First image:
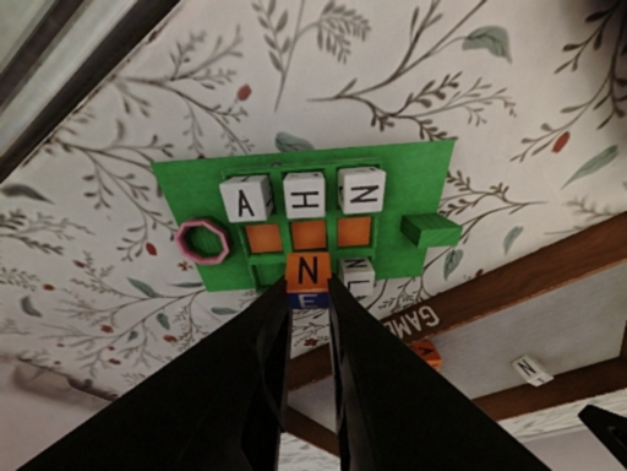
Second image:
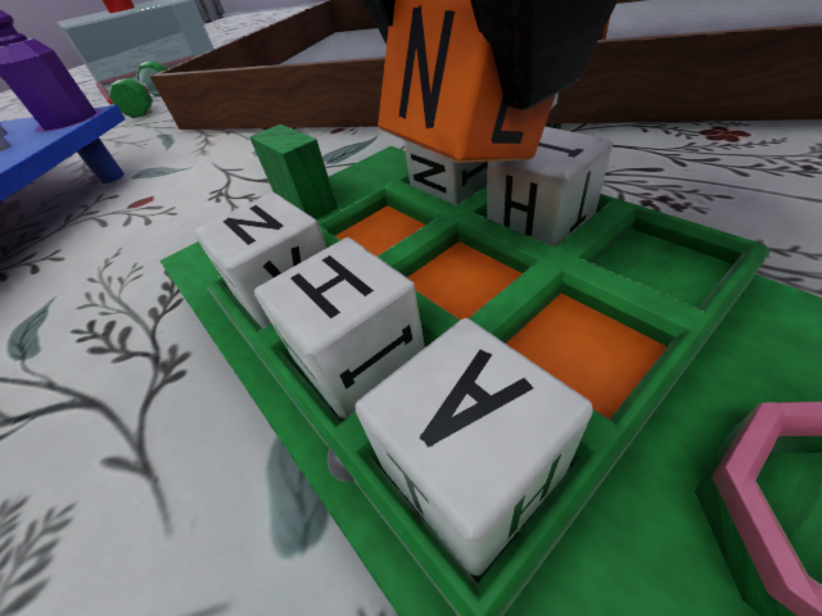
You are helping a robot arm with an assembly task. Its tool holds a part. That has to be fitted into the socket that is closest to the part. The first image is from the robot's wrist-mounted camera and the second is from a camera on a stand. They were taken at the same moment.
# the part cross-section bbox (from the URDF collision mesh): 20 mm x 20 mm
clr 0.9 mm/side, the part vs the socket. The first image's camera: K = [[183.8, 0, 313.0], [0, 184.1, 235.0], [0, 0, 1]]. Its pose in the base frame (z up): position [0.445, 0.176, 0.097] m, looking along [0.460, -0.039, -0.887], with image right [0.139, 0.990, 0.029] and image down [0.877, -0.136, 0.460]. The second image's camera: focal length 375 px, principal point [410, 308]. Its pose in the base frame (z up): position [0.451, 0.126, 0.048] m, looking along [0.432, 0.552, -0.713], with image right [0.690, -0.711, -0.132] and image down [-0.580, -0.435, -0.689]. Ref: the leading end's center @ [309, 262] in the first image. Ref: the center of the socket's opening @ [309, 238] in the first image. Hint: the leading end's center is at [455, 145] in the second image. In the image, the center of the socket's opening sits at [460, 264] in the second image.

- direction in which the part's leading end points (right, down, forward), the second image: [-0.17, 0.81, 0.56]
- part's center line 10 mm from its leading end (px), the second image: [470, 77]
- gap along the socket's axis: 26.3 mm
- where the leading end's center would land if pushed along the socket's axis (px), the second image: [461, 264]
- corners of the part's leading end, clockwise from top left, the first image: [287, 251], [329, 250], [328, 272], [292, 273]
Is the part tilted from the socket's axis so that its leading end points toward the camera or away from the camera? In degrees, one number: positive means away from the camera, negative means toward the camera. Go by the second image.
-13
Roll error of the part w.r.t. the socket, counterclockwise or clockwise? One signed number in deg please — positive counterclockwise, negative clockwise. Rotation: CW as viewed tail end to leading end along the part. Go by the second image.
-2
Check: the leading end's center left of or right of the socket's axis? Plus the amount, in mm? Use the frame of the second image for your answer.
0.2 mm right
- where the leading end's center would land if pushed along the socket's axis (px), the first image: [309, 238]
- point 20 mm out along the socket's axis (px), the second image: [456, 180]
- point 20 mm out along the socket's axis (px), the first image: [309, 255]
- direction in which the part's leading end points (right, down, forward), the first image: [0.00, -0.74, 0.67]
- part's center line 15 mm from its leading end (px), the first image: [309, 290]
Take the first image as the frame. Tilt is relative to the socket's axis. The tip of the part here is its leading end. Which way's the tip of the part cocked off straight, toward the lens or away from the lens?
Toward
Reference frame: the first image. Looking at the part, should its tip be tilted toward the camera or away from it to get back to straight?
away
